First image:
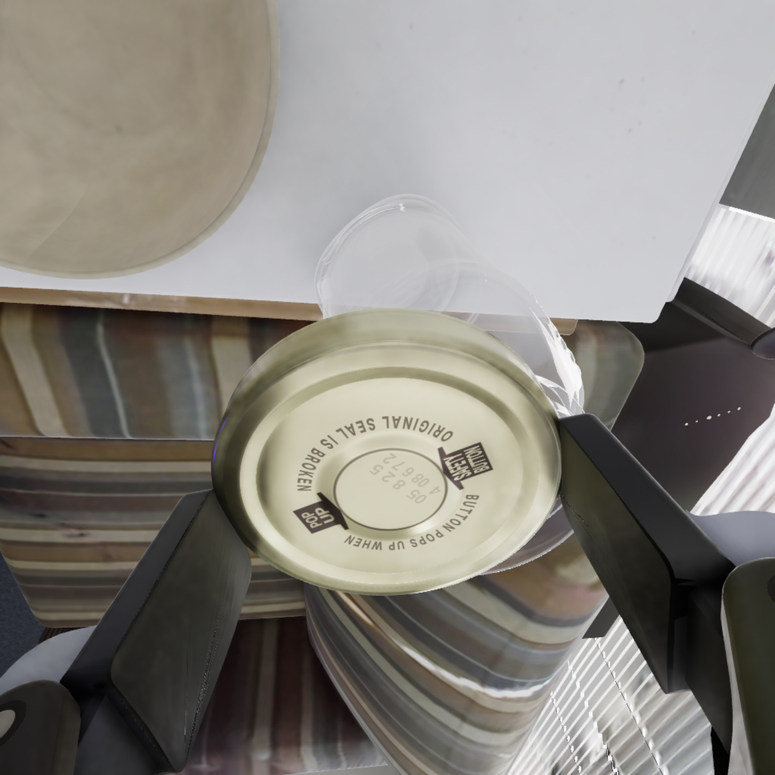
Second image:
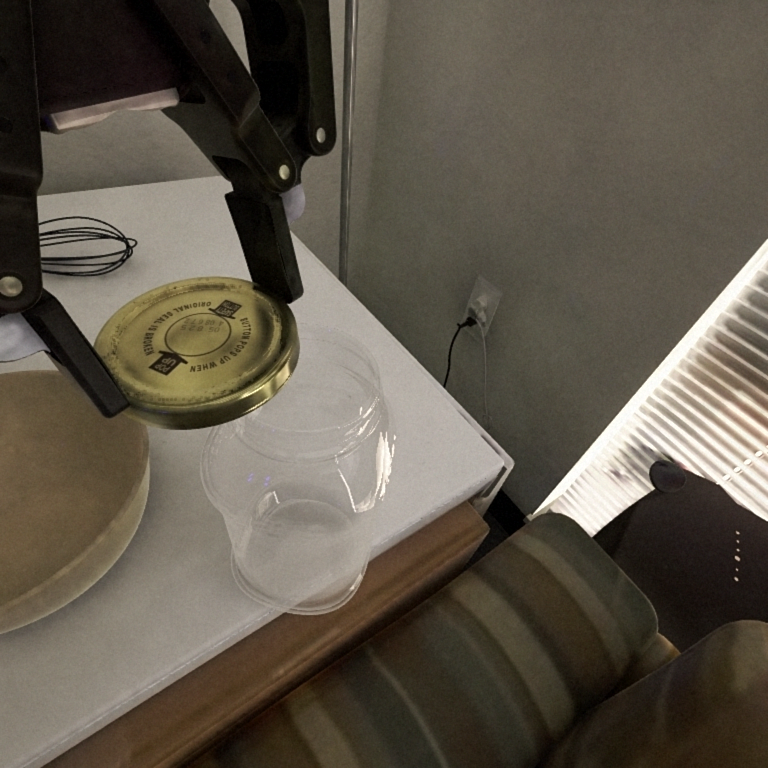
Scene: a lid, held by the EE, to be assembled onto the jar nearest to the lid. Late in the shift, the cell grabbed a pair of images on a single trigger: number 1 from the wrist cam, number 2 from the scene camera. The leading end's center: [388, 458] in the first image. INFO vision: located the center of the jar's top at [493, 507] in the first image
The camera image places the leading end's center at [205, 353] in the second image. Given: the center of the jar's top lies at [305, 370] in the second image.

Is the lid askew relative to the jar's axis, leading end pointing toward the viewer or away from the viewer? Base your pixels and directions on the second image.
away

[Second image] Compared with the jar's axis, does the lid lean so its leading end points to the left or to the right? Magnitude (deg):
right, 5 degrees

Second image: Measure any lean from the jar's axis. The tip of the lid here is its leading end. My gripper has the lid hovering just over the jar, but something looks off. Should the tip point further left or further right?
Further left.

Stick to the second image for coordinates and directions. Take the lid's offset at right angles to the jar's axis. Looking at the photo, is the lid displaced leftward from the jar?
Yes

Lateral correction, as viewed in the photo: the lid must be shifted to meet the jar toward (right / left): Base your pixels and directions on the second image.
Right
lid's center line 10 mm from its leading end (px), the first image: [390, 493]
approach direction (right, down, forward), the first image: [-0.12, -0.54, 0.83]
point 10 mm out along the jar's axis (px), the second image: [304, 351]
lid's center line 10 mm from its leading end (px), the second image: [198, 332]
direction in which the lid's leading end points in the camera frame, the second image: [-0.06, 0.65, 0.76]
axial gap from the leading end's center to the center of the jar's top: 4 mm
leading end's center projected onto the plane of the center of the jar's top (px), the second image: [207, 362]
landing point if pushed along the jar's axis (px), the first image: [386, 444]

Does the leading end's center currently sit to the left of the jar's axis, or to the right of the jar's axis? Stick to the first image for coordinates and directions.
left

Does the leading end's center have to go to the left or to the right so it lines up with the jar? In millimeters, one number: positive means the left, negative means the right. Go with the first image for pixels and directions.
-19
